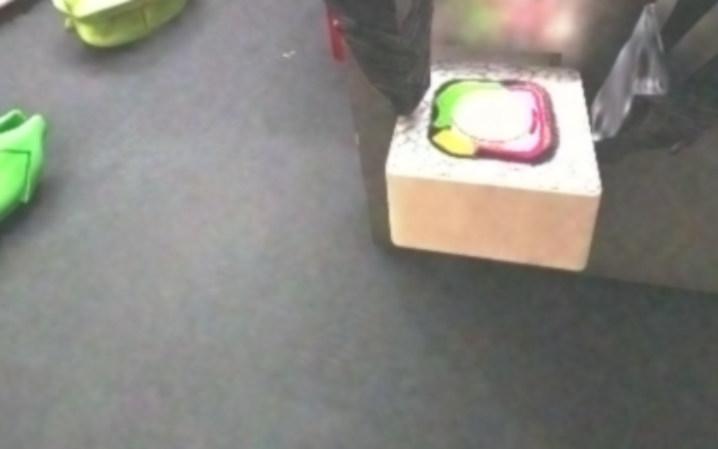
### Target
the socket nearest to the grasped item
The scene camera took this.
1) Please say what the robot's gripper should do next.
Tilt the grasped item's rear end 3.7° away from the camera, pivoting on its leading end. Move the grasped item 4.7 mm left and 1.1 mm toward the camera. Then push it straight in.

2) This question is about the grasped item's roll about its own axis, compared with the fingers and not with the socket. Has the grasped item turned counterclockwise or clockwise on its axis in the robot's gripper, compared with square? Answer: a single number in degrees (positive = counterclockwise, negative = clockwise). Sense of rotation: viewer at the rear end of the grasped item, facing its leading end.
9.5

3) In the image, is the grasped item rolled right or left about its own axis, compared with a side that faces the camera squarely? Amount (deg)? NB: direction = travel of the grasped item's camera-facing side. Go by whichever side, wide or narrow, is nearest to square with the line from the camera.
0.1° left

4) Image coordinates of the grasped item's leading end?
(491, 98)

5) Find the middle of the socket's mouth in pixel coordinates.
(472, 85)

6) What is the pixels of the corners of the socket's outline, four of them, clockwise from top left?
(390, 42), (562, 51), (552, 126), (397, 114)

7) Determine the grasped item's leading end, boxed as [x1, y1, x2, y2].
[413, 57, 579, 138]

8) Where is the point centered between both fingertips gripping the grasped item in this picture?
(501, 128)

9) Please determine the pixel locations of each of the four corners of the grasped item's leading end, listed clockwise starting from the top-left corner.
(413, 57), (579, 68), (568, 138), (416, 124)

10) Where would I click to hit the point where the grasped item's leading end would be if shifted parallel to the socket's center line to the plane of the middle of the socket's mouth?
(492, 90)
